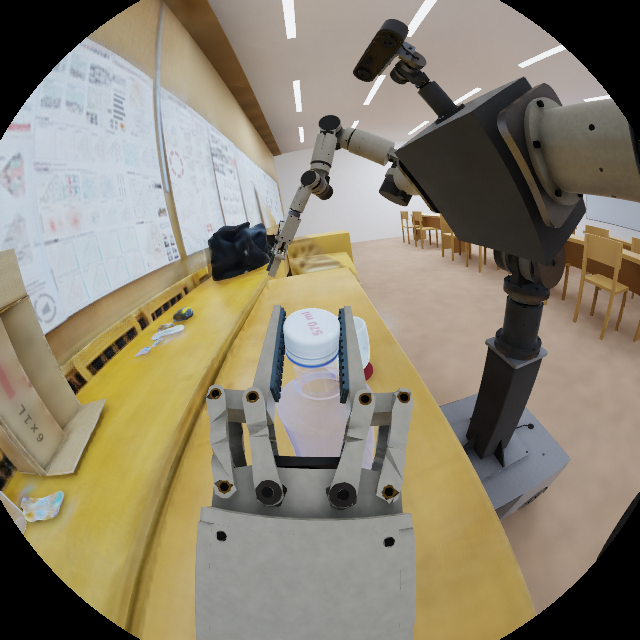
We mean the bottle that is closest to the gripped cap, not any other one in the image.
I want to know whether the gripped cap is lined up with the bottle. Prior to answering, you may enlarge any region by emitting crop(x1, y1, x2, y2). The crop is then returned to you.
crop(280, 290, 380, 390)
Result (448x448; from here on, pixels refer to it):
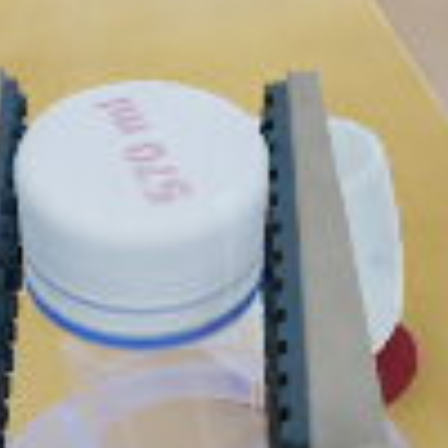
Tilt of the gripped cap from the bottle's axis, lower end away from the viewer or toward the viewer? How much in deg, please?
Away, 14°
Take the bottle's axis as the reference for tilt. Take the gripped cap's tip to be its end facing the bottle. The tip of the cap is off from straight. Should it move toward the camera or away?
toward
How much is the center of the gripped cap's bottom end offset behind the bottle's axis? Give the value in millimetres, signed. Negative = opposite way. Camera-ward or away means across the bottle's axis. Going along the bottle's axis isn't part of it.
3.6
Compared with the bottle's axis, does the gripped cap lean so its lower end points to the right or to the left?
Left
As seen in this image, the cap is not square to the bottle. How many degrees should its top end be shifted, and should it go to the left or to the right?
8 degrees, to the left
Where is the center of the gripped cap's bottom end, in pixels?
[144, 265]
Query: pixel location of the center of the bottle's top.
[153, 313]
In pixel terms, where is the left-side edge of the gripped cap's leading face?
[23, 277]
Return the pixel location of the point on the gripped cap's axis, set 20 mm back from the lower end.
[142, 152]
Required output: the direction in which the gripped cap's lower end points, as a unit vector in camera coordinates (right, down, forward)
[-0.01, 0.80, 0.60]
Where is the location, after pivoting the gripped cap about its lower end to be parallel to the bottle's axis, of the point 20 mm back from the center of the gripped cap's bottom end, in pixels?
[117, 137]
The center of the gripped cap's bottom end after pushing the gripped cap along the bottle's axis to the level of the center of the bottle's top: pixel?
[151, 300]
